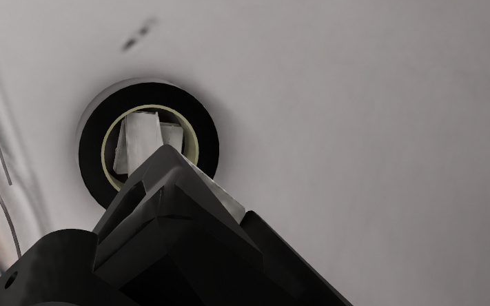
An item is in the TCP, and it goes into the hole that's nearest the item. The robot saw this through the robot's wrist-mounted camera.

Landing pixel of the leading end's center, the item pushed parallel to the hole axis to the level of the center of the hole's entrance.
(126, 135)
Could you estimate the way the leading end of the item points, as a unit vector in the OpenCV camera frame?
[-0.26, -0.19, 0.95]
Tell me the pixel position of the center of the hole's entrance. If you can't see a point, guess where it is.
(150, 153)
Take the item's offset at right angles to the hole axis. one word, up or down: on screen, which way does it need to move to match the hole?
down
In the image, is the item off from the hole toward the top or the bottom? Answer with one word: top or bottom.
top
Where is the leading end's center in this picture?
(183, 205)
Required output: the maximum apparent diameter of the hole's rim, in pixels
93 px
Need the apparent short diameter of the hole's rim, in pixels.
89 px
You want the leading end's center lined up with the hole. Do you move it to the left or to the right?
right
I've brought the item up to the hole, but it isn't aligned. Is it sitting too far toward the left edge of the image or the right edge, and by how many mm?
The left edge, 10 mm
